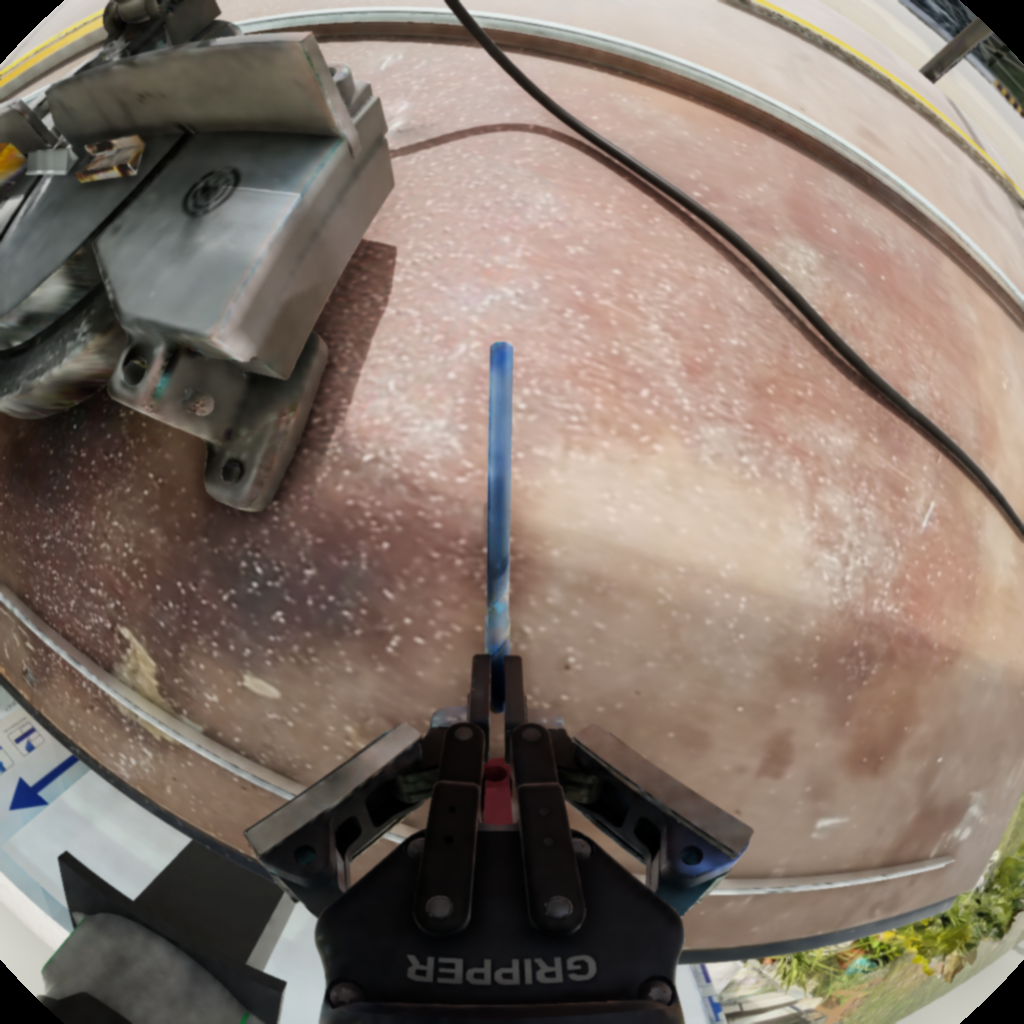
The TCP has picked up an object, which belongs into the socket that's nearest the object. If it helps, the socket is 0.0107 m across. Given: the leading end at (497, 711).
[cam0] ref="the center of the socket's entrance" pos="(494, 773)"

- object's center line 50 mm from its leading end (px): (498, 595)
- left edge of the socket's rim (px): (482, 773)
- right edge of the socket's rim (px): (507, 773)
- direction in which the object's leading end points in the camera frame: [-0.02, 0.99, 0.16]
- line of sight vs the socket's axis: 48°
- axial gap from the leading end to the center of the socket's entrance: 32.8 mm
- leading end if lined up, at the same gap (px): (495, 713)
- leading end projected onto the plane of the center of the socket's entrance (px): (496, 770)

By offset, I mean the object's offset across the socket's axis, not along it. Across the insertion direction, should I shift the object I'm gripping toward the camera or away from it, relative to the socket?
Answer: I should shift it toward the camera.

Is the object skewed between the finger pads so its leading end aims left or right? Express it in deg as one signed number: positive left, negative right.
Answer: 0

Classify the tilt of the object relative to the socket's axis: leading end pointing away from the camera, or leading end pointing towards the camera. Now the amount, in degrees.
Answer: towards, 1°
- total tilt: 1°
